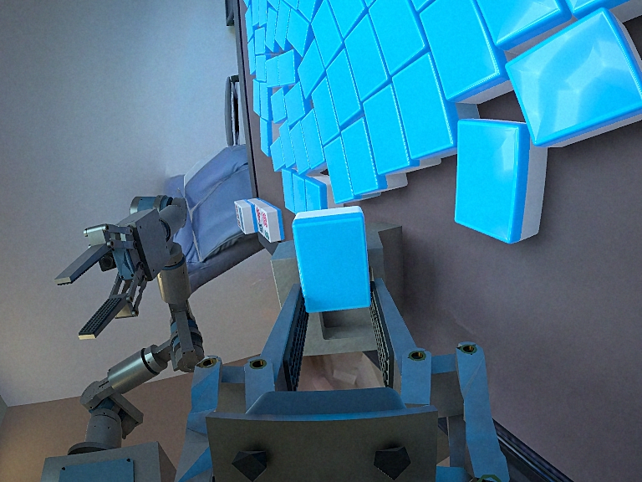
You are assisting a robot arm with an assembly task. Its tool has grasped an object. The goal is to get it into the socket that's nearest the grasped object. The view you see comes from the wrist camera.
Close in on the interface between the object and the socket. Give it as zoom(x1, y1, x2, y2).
zoom(150, 40, 470, 360)
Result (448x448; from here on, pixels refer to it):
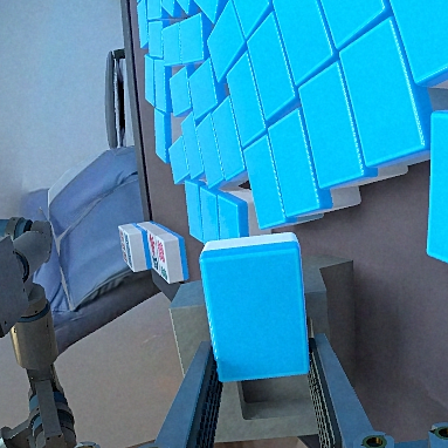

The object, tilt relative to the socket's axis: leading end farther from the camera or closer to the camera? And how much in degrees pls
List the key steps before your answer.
If it were straight, the object would be seen about 21° from end-on
It's seen about 19° from end-on
Its back end leans 21 - 19 = 2° closer to the camera, so its leading end points farther from the camera
Answer: farther, 2 degrees

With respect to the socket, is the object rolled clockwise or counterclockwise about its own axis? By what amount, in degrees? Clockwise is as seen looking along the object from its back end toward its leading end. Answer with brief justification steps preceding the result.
Across its leading end, its midline runs from [213, 301] to [300, 292]
Matched to the socket, that would run from [213, 302] to [300, 291]
So it's rolled about 1° clockwise
Answer: clockwise, 1 degree

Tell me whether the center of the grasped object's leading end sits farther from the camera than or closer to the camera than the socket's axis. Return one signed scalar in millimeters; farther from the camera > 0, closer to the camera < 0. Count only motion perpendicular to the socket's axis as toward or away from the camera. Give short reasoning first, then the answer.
Leading end at [256, 296], socket at [275, 371]
Gap along the axis ≈ 10.3 mm
Pushed straight in, it lands at [257, 288]
Its miss has a component of 82.9 px closer to the camera
Scale that way ≈ 2.02 px/mm
Offset = 82.9 / 2.02 = 41.0 mm
Answer: -41.0

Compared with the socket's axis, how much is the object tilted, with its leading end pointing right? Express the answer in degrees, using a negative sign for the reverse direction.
-1

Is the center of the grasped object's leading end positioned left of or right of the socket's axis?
left
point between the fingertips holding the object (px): [264, 363]
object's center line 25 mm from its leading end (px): [256, 319]
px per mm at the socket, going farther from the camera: 1.8
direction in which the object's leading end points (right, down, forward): [0.03, -0.29, 0.96]
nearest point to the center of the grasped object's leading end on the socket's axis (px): [275, 382]
